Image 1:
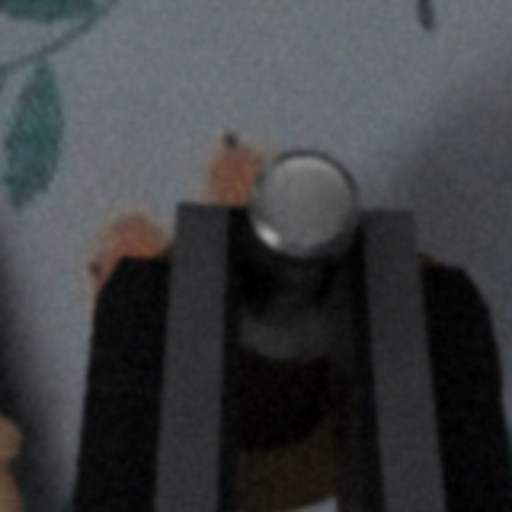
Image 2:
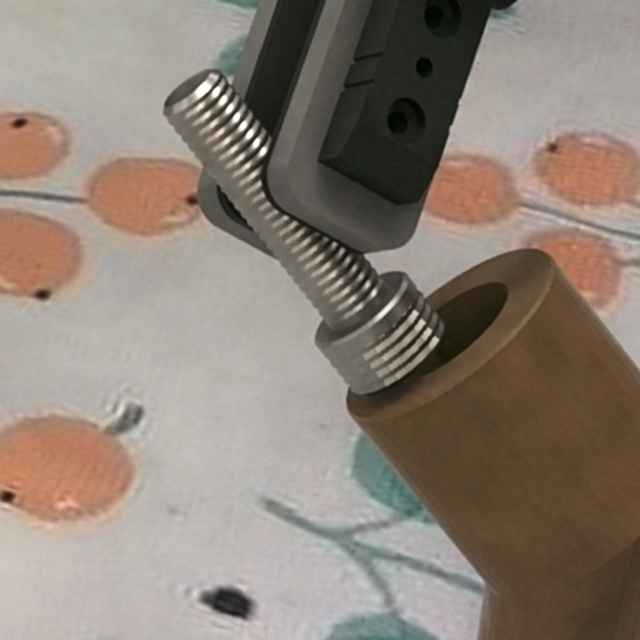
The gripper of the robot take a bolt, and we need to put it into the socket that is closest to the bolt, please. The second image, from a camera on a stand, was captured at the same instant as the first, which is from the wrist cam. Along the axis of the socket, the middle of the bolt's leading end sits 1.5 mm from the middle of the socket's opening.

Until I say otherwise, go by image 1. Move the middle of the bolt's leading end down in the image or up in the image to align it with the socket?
Down

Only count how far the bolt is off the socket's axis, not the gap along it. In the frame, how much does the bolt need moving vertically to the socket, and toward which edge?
7.4 mm, toward the bottom edge

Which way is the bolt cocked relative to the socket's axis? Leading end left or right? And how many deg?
1.0° right

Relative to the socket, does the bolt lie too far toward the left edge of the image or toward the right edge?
It lies too far toward the right edge.

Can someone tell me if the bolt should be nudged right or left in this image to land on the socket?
It should be nudged left.

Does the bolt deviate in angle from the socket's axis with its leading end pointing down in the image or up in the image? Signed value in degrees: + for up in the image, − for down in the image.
0.0

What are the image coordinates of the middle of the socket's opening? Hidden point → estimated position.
(256, 364)

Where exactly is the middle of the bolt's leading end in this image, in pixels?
(277, 303)

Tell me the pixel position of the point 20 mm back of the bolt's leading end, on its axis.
(286, 269)

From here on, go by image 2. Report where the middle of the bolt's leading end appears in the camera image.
(401, 360)

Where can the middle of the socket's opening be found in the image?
(447, 331)

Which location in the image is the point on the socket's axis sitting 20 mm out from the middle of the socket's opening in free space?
(361, 223)

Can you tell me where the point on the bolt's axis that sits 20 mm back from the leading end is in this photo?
(316, 252)

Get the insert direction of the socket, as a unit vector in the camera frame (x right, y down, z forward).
[0.60, 0.74, 0.29]

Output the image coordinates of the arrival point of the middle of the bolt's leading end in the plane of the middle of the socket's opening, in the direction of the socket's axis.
(407, 368)

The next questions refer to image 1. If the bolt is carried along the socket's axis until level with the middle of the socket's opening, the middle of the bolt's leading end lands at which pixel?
(276, 305)

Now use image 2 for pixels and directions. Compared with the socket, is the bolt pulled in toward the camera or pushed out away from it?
Pulled in

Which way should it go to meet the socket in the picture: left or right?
Right

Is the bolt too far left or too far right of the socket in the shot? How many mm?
Left, 7.5 mm
